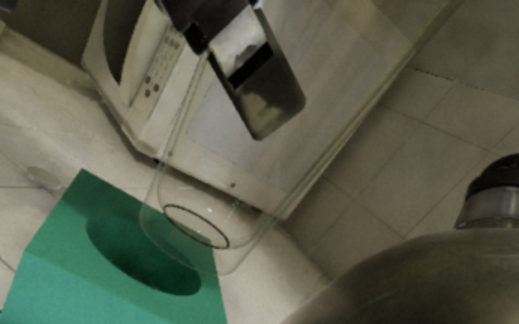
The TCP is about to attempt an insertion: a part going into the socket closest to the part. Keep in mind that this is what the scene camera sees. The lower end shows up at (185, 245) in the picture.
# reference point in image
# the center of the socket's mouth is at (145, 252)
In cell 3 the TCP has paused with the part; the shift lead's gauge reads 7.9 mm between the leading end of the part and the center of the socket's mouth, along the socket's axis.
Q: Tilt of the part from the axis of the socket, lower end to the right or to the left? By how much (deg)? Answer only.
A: 2° right

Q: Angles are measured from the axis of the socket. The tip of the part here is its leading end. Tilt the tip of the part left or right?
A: Left

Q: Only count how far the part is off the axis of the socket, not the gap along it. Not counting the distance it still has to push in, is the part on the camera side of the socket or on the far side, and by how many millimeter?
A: On the far side, 22.3 mm.

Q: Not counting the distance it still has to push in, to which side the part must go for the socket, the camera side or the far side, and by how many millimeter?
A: To the camera side, 22.3 mm.
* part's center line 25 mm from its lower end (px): (208, 206)
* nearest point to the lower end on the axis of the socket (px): (152, 240)
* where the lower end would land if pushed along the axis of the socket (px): (178, 256)
